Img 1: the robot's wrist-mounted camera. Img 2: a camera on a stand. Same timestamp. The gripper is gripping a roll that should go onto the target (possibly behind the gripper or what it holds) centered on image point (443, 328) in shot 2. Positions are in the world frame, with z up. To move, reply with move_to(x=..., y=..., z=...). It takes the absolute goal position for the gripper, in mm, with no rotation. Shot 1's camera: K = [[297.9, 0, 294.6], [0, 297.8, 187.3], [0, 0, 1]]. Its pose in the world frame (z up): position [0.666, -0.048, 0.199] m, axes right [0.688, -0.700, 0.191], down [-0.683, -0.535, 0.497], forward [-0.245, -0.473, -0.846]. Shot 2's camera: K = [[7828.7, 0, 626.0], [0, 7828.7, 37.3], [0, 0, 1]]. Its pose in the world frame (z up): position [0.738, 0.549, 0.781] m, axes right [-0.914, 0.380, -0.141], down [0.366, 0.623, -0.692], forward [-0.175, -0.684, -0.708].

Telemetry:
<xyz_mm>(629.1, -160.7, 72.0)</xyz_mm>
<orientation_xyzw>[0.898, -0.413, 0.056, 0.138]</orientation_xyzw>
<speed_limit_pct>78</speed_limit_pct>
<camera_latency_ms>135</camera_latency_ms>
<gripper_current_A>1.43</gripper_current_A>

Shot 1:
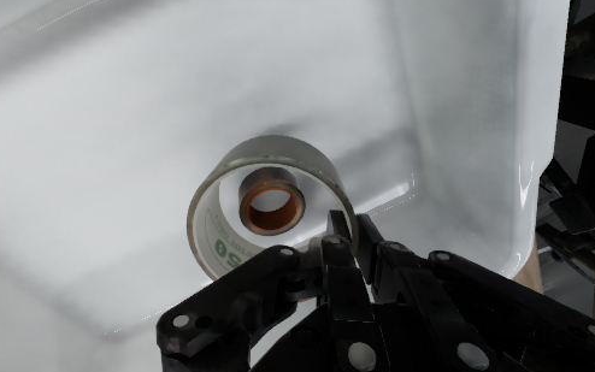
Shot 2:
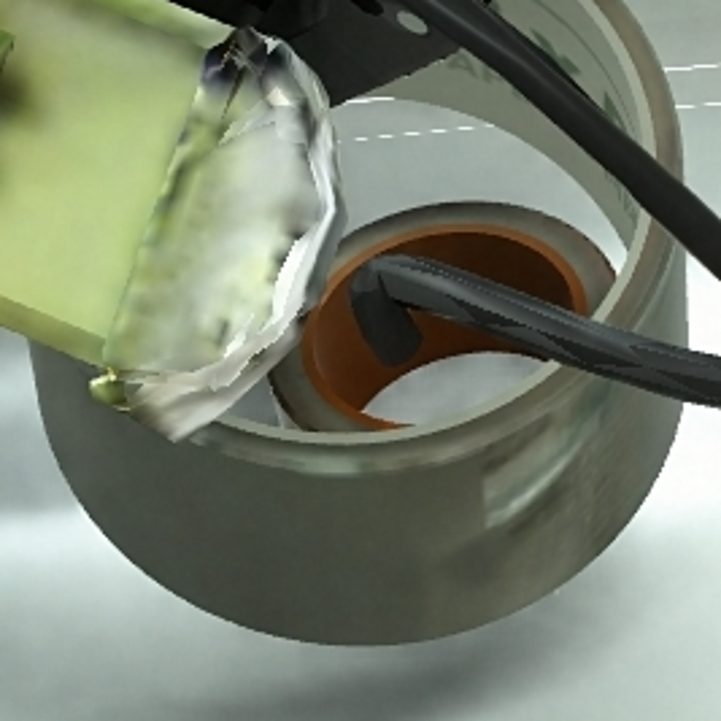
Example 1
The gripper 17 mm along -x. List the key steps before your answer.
Now at (629.1, -160.7, 72.0)
Move by (-17.0, 0.0, 0.0)
x: 629.1 - 17.0 = 612.1
y: -160.7 + 0.0 = -160.7
z: 72.0 + 0.0 = 72.0
=> move_to(x=612.1, y=-160.7, z=72.0)
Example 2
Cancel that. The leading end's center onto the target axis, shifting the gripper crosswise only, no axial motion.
move_to(x=615.8, y=-170.4, z=72.0)
